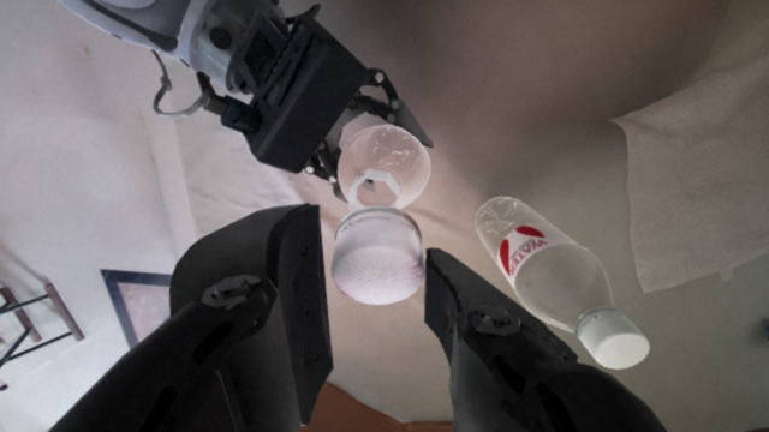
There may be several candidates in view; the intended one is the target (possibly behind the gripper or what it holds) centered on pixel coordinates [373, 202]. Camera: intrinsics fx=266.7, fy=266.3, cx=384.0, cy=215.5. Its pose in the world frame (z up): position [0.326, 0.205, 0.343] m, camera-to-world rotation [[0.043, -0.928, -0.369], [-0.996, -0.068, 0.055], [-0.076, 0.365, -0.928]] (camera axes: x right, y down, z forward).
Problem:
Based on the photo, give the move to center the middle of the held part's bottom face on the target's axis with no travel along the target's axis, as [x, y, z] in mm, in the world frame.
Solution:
[3.8, 6.0, 0.0]
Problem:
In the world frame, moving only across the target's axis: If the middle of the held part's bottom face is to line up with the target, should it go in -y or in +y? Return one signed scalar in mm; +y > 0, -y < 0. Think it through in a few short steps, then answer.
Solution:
Move right ≈ -6.7 mm, along [-0.22, -0.97, 0.00]
Move away from the camera ≈ -2.4 mm, along [-0.97, 0.22, 0.00]
y: -6.7 × -0.97 + -2.4 × 0.22 = 6.0 mm
So: +6.0
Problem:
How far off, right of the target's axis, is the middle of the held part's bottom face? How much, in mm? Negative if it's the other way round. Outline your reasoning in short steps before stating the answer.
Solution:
Leading end at x=378, y=240, target at x=373, y=202
Gap along the axis ≈ 33.9 mm
Pushed straight on, it lands at x=384, y=210
Its miss has a component of 13.1 px right
Scale that way ≈ 1.97 px/mm
Offset = 13.1 / 1.97 = 6.6 mm
So: +6.6
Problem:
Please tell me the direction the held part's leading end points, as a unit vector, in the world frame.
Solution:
[0.27, 0.09, -0.96]
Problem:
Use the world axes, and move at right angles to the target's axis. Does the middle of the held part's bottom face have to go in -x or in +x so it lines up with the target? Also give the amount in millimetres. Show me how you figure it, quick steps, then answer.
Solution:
Move right ≈ -6.7 mm, along [-0.22, -0.97, 0.00]
Move away from the camera ≈ -2.4 mm, along [-0.97, 0.22, 0.00]
x: -6.7 × -0.22 + -2.4 × -0.97 = 3.8 mm
So: 3.8 mm +x
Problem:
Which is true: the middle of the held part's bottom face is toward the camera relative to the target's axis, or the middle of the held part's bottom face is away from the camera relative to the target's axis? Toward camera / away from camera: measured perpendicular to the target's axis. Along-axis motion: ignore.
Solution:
Away
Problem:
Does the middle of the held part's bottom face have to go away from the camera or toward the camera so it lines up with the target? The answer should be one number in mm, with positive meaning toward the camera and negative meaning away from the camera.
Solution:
+2.4
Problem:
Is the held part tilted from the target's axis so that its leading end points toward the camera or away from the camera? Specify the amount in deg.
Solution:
14° toward
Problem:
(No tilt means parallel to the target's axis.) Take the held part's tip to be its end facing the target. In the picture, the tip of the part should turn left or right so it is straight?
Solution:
right
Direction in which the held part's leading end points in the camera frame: [-0.01, -0.61, 0.79]
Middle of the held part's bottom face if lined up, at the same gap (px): x=363, y=230
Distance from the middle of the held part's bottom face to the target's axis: 7.1 mm
